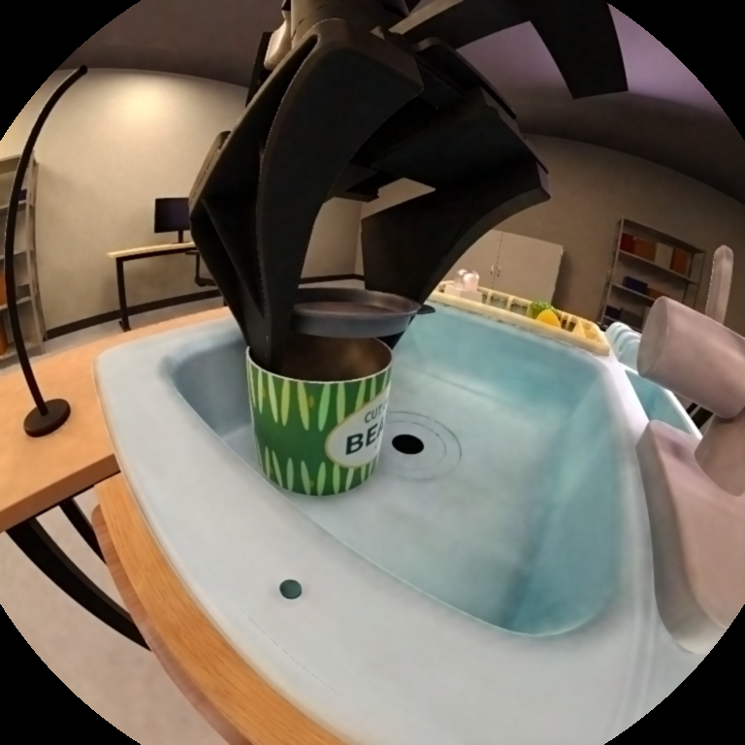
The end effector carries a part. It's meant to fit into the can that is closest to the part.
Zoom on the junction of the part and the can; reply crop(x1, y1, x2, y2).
crop(180, 160, 490, 470)
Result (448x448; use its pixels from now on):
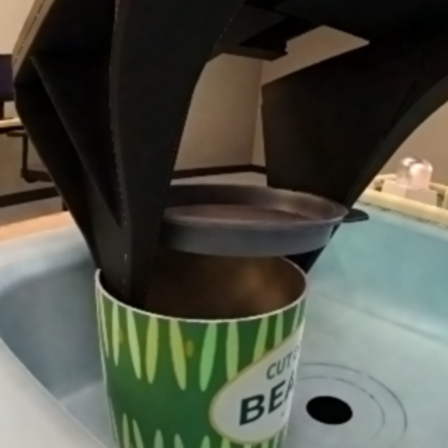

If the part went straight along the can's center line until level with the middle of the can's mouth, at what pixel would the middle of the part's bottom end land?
(231, 262)

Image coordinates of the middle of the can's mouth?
(202, 271)

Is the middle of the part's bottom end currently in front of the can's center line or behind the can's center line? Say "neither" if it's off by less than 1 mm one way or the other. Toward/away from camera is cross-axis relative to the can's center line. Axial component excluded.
Behind

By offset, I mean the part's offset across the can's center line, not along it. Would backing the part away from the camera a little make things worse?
Yes

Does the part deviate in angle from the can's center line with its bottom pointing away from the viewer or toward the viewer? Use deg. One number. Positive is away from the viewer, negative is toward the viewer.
-2.6

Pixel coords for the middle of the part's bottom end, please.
(233, 228)

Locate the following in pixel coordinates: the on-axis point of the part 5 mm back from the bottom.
(234, 212)

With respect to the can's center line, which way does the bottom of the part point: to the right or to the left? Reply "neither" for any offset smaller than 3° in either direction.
neither

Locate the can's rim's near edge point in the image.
(196, 320)

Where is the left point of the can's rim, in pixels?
(101, 266)

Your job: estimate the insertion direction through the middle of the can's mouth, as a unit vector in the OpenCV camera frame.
[-0.11, 0.90, 0.43]

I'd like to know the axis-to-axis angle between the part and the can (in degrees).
3.0°
